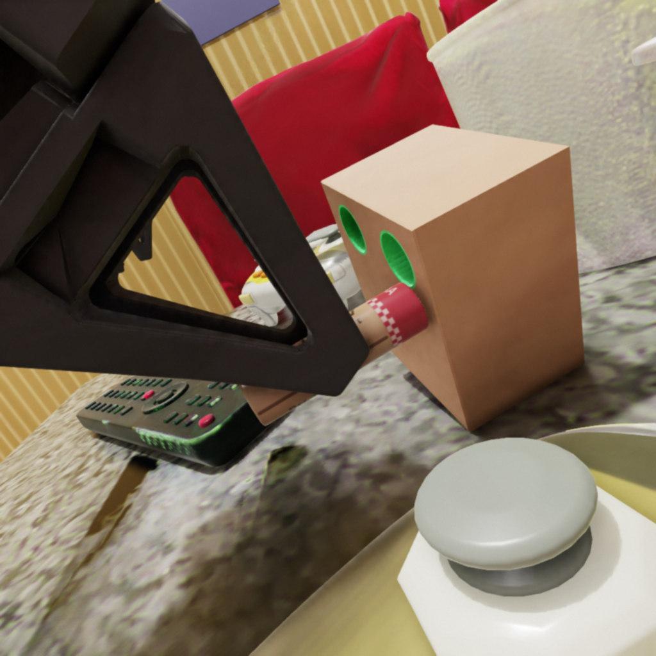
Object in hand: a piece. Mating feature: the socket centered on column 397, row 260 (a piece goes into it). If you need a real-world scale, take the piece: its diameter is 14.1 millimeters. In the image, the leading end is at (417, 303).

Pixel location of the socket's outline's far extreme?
(390, 265)
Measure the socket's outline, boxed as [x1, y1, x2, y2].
[381, 233, 413, 286]
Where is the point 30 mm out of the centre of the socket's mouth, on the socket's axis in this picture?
(299, 313)
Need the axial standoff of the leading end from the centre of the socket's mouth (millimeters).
1.4 mm
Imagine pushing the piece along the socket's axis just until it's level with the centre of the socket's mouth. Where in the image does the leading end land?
(421, 300)
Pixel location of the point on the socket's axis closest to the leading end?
(392, 262)
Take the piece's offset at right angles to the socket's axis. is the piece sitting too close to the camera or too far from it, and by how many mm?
too close to the camera, 1.8 mm
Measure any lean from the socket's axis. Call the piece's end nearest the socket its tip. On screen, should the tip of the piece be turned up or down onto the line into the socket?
down
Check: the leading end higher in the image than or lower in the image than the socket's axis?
Lower
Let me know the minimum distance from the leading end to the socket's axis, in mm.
12.7 mm
